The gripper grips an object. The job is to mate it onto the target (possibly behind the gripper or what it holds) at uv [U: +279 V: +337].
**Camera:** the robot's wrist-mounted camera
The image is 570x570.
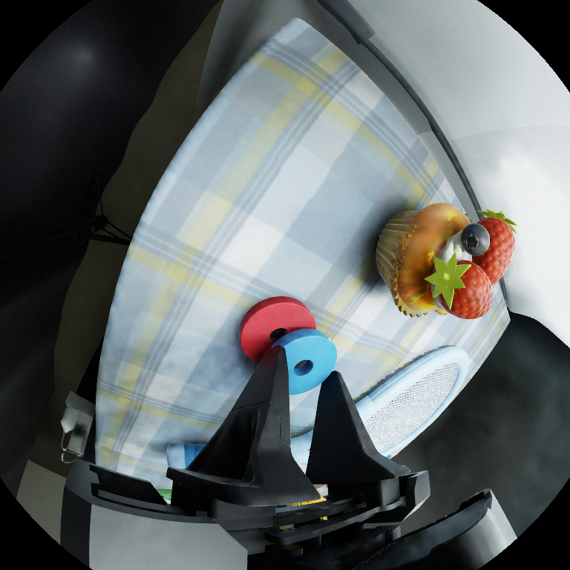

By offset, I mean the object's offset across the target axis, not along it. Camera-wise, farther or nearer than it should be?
Farther
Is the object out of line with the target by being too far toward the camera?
No
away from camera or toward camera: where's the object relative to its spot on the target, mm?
away from camera, 17.8 mm
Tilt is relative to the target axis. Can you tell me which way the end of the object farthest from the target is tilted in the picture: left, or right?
Right
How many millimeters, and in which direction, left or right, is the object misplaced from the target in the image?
4.1 mm, right
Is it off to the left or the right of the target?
right
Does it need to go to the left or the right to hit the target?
left
